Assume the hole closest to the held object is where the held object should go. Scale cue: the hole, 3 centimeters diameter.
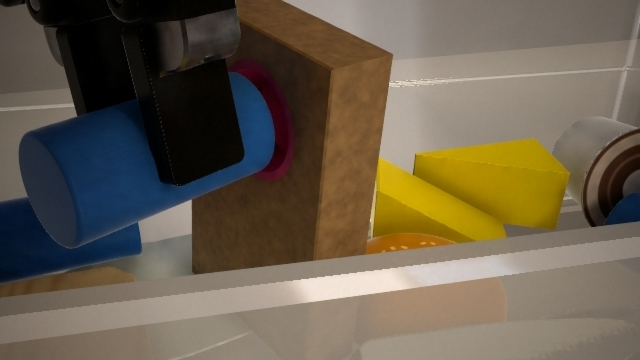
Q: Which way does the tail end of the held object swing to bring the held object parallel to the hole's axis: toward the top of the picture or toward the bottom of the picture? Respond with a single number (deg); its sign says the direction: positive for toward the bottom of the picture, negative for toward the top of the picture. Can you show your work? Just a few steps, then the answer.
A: Leading end at (242, 121)
50 mm back along its center line: (77, 181)
If it were straight, that would be at (69, 170)
The difference has a component of 12.1 px toward the bottom of the picture
At about 4.24 px/mm, that's 12.1 / 4.24 = 2.9 mm
Its tail end leans asin(2.9 / 50) = 3° that way, so its leading end points toward the top of the picture
=> -3
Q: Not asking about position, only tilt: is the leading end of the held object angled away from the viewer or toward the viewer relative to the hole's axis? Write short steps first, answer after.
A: If it were straight, the held object would be seen about 59° from end-on
It's seen about 56° from end-on
Its tail end leans 59 - 56 = 3° toward the viewer, so its leading end points away from the viewer
=> Away
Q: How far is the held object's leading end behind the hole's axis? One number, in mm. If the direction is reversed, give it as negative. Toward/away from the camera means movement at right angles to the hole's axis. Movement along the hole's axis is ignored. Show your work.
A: Leading end at (242, 121), hole at (255, 121)
Gap along the axis ≈ 5.5 mm
Pushed straight in, it lands at (258, 117)
Its miss has a component of 3.9 px toward the viewer
Scale that way ≈ 1.9 px/mm
Offset = 3.9 / 1.9 = 2.1 mm
=> -2.1
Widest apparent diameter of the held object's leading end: 105 px
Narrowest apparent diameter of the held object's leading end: 59 px
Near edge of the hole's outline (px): (284, 113)
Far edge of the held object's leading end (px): (215, 129)
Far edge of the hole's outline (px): (229, 128)
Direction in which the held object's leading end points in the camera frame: [0.72, -0.33, 0.62]
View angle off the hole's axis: 58°
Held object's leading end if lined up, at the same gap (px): (239, 125)
